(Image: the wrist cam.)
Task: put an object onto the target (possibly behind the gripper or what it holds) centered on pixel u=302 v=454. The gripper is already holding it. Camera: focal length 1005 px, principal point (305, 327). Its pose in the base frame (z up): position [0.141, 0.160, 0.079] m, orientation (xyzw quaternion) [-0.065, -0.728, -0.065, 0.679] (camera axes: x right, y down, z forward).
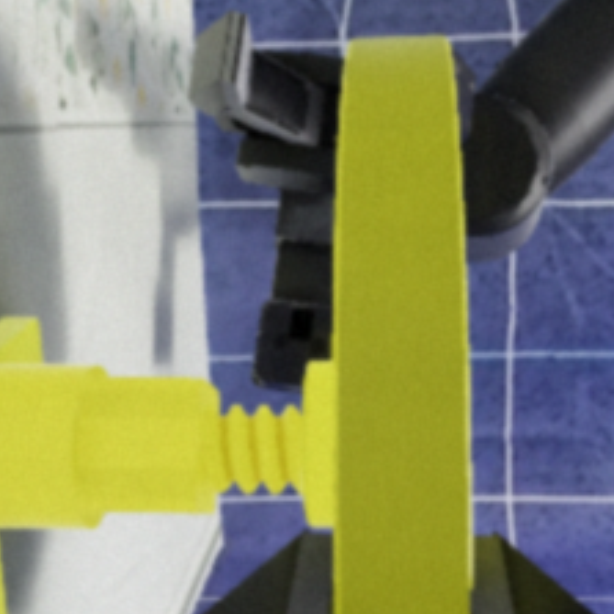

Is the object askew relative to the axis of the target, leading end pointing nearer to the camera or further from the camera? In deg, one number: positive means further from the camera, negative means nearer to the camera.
1.9
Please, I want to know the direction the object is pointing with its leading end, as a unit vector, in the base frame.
[-0.03, 0.02, -1.00]
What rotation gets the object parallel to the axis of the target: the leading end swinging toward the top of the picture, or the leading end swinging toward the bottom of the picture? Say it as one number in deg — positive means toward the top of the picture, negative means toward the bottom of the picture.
0.8
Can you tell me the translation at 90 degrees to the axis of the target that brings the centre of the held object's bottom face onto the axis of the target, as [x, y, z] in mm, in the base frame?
[2.6, 2.2, 0.0]
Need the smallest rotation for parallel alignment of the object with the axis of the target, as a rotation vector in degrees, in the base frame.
[-1, -2, 0]
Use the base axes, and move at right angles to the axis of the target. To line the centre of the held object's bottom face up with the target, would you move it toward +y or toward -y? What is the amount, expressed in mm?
2 mm +y
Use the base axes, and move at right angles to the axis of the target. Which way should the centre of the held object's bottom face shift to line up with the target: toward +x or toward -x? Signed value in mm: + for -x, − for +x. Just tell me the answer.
-3
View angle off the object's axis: 84.5 degrees
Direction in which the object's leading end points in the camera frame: [-1.00, 0.01, 0.10]
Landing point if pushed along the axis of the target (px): (302, 442)
